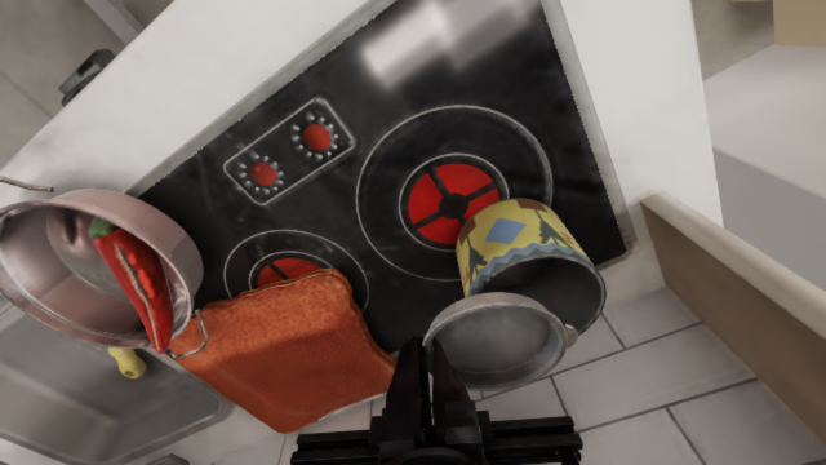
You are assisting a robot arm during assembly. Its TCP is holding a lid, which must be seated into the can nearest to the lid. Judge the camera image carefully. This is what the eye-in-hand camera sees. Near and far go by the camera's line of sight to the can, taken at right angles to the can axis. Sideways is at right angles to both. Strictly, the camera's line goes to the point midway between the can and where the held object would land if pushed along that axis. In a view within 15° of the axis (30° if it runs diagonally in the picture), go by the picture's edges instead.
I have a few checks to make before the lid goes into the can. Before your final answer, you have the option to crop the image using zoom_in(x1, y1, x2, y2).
zoom_in(260, 115, 610, 465)
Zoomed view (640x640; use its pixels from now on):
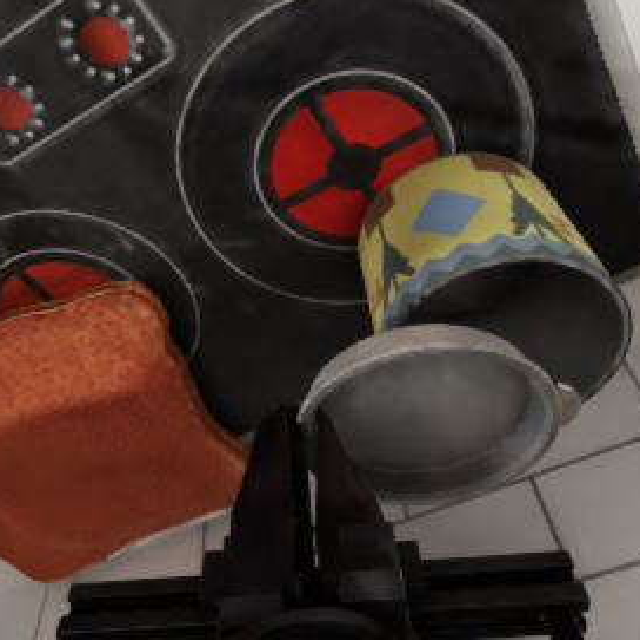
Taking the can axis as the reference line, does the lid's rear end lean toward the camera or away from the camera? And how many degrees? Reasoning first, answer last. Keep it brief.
If it were straight, the lid would be seen about 50° from end-on
It's seen about 54° from end-on
Its rear end leans 54 - 50 = 4° away from the camera, so its leading end points toward the camera
=> 4° away
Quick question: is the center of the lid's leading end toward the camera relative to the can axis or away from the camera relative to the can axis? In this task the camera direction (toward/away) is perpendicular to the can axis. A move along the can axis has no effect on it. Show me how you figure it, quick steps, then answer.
Leading end at (419, 402), can at (504, 353)
Gap along the axis ≈ 6.0 mm
Pushed straight in, it lands at (414, 385)
Its miss has a component of 6.0 px away from the camera
Scale that way ≈ 2.66 px/mm
Offset = 6.0 / 2.66 = 2.3 mm
=> Away
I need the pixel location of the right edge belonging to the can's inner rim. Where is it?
(623, 321)
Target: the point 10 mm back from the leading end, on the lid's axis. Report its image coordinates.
(426, 436)
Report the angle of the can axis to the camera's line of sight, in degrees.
49
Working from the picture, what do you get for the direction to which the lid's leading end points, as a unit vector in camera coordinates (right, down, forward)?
[-0.01, -0.59, 0.81]
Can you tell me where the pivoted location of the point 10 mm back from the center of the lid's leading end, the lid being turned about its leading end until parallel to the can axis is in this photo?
(427, 435)
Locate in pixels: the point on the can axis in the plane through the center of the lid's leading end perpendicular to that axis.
(512, 371)
